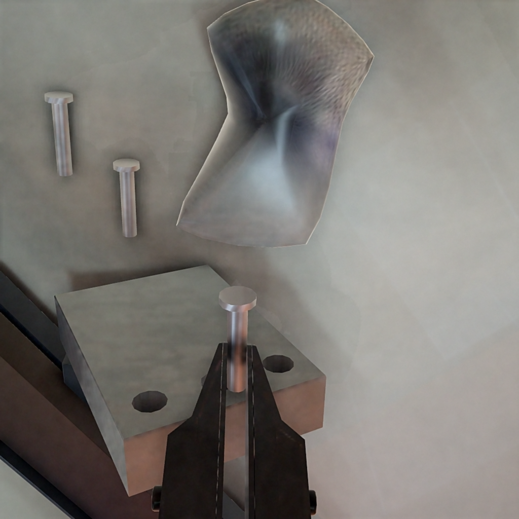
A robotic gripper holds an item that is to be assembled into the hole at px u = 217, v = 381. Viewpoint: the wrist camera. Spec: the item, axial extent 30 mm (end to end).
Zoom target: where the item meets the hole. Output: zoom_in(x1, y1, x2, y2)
zoom_in(140, 280, 290, 430)
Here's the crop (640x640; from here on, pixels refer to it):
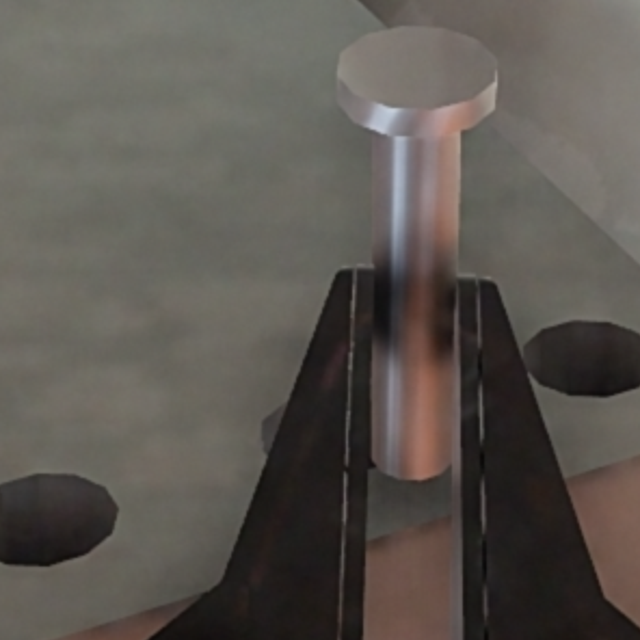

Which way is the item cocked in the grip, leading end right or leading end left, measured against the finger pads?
Right

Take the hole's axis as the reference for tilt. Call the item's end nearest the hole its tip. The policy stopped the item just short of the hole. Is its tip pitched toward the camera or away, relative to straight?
Its tip is pitched away from the camera.

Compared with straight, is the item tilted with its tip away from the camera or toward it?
It's tilted with its tip away from the camera.

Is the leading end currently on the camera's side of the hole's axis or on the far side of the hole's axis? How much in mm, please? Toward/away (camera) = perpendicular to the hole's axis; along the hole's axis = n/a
6 mm to the camera's side

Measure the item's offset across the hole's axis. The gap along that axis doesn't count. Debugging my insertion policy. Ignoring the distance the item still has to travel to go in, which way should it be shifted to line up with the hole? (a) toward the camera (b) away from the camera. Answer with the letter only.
b

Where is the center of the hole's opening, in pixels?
(329, 434)

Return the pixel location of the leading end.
(412, 453)

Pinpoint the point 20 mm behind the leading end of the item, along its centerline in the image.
(415, 202)

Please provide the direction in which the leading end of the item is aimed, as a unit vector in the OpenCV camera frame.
[-0.03, 0.88, 0.47]

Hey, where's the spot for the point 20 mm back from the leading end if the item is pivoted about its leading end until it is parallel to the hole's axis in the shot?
(412, 192)

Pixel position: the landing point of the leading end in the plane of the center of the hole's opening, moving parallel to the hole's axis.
(412, 483)
